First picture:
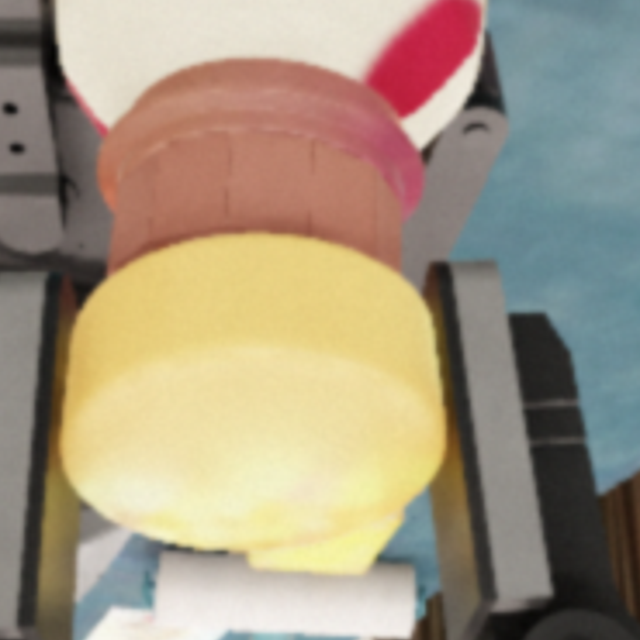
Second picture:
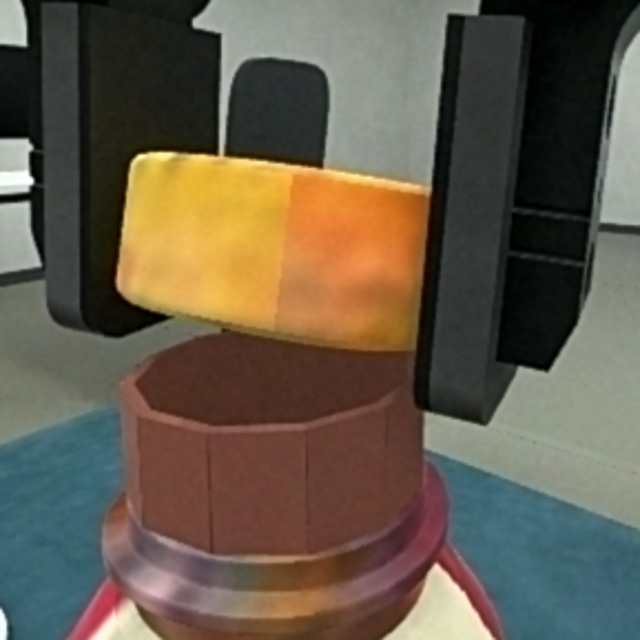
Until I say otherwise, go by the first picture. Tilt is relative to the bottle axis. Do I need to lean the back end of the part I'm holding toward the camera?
No.
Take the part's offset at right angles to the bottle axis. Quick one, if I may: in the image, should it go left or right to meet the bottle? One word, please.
left
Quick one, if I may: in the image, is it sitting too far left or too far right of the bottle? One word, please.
right
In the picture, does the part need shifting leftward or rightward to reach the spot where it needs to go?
It needs shifting leftward.
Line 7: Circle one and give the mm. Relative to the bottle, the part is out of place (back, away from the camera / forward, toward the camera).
Forward, toward the camera, 2.9 mm
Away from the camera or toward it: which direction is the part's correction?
Away from the camera.
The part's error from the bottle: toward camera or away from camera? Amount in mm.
Toward camera, 2.9 mm.
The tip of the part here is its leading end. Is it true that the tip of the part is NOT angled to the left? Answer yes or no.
no
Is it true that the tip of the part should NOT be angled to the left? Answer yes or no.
yes
